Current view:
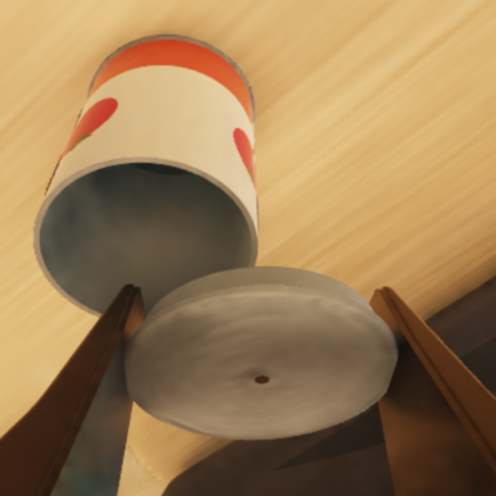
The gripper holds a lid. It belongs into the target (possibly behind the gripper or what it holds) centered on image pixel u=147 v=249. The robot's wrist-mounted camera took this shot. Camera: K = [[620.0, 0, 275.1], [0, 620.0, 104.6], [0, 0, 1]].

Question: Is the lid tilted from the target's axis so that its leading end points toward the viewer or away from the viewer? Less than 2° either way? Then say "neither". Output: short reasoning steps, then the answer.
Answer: Leading end at (260, 338)
10 mm back along its center line: (262, 395)
If it were straight, that would be at (262, 389)
The difference has a component of 6.3 px away from the viewer
At about 4.05 px/mm, that's 6.3 / 4.05 = 1.6 mm
Its rear end leans asin(1.6 / 10) = 9° that way, so its leading end points toward the viewer
Answer: toward

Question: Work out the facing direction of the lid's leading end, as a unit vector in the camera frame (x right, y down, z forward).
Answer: [-0.05, -0.62, 0.79]

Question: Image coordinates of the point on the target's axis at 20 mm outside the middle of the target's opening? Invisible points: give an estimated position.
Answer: (133, 329)

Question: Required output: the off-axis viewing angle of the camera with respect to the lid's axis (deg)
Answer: 59°

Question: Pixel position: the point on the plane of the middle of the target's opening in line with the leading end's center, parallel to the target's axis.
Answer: (256, 256)

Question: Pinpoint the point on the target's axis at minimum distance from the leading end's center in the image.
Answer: (132, 331)

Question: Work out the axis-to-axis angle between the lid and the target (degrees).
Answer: 9°
